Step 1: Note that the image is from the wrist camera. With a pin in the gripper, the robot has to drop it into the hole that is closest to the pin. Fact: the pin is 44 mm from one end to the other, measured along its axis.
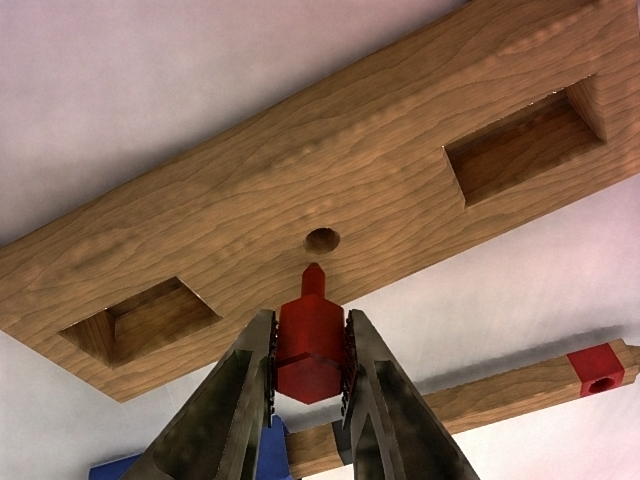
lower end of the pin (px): x=314, y=266
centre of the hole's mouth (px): x=321, y=241
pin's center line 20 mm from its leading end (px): x=312, y=312
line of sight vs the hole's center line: 46 degrees
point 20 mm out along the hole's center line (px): x=335, y=294
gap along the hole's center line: 1 mm
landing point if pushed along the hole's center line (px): x=313, y=262
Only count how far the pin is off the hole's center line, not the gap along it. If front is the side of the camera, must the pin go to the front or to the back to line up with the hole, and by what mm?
To the front, 8 mm.
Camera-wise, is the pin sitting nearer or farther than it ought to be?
farther
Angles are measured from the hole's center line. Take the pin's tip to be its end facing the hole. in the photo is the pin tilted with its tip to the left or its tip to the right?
right
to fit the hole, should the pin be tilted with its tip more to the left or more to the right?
left
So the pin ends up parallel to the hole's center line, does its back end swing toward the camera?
no
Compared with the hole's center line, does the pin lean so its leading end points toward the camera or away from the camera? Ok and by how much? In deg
away, 11 degrees
